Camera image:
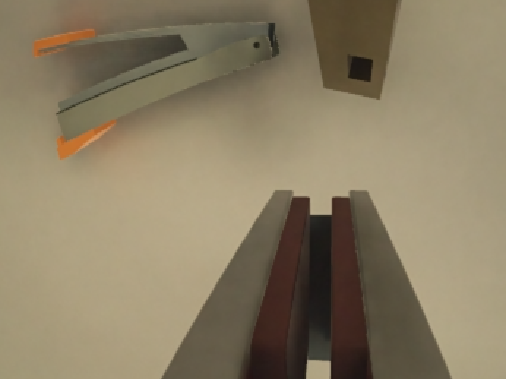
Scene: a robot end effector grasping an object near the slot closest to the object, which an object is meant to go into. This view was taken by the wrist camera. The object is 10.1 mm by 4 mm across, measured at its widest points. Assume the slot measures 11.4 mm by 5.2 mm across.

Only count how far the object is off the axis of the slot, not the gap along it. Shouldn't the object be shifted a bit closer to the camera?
No
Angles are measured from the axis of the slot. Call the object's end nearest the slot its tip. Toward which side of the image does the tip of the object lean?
Left
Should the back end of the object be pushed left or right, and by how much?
Left, 13°
